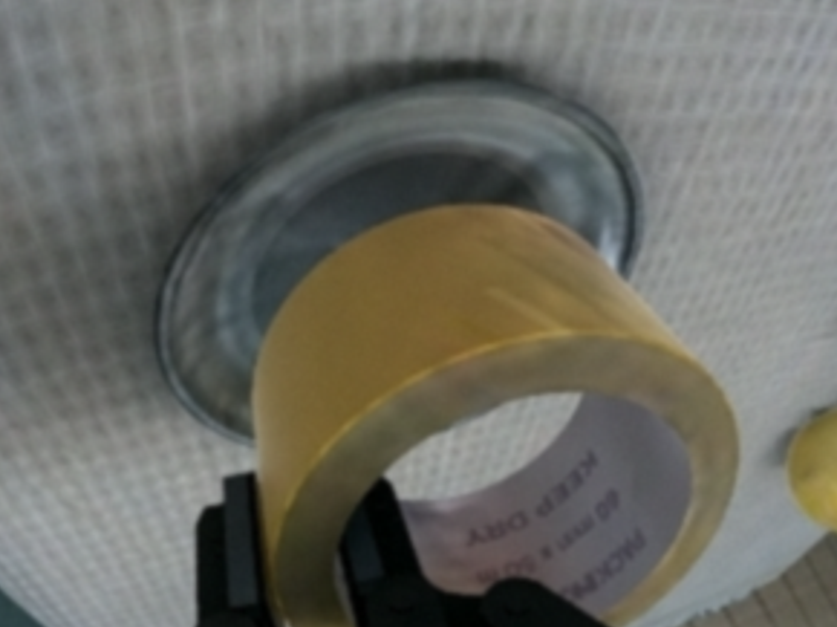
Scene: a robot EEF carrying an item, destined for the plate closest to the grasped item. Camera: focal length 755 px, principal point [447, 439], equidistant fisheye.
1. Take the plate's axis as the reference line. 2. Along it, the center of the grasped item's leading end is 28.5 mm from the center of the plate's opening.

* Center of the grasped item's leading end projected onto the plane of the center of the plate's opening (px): [414, 306]
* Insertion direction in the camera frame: [-0.35, -0.81, 0.48]
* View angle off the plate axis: 52 deg
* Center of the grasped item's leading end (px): [451, 389]
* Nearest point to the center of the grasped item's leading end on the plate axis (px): [455, 390]
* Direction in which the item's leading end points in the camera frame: [-0.26, -0.62, 0.74]
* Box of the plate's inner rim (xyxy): [170, 98, 635, 450]
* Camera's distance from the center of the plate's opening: 20.3 cm
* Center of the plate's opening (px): [417, 308]
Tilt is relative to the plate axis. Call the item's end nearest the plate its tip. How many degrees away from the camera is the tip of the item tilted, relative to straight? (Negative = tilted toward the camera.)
19°
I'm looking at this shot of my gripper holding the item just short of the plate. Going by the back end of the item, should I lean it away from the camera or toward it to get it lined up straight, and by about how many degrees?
Away from the camera, 19°
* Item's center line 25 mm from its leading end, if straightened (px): [489, 474]
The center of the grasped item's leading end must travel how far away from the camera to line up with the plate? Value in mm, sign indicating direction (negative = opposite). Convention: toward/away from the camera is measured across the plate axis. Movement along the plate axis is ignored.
1.2
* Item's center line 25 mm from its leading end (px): [480, 454]
